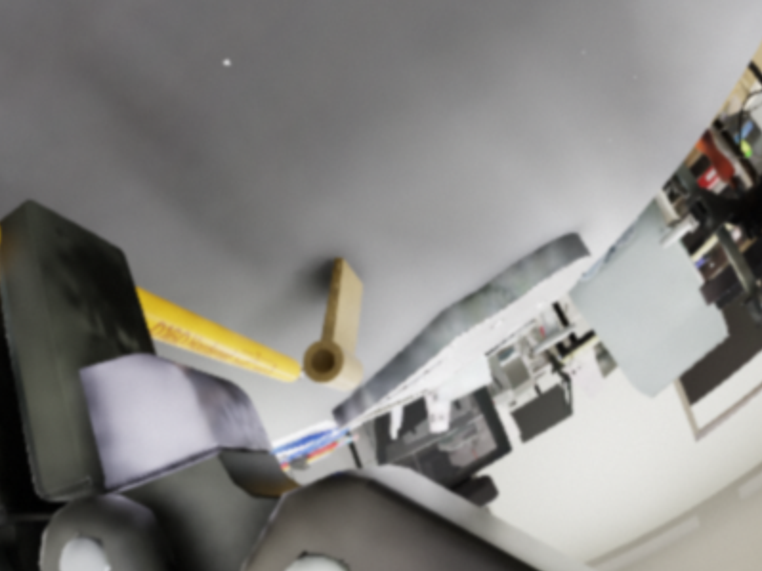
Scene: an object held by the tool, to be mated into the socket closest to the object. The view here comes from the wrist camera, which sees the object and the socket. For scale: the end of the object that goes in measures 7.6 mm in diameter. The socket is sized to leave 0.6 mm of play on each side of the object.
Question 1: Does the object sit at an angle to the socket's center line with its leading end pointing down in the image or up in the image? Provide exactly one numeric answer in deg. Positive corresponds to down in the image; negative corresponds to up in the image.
0
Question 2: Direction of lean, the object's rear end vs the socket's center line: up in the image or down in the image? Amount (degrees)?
0°
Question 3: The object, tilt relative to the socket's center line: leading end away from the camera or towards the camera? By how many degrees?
0°
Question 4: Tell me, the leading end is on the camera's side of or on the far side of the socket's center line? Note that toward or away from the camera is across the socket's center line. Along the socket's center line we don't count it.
far side
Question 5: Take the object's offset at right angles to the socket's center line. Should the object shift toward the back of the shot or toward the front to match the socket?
Toward the front
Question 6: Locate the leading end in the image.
[299, 374]
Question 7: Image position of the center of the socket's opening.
[322, 361]
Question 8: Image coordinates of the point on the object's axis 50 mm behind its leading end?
[244, 353]
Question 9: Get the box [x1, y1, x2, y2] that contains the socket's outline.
[311, 348, 334, 373]
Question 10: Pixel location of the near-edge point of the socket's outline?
[333, 365]
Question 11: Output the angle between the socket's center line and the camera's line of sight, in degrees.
16°
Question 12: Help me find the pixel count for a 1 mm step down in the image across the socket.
2.9
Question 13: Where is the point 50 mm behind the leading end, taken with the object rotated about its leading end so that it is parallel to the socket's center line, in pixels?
[243, 354]
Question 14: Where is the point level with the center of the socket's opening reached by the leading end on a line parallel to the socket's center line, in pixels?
[306, 376]
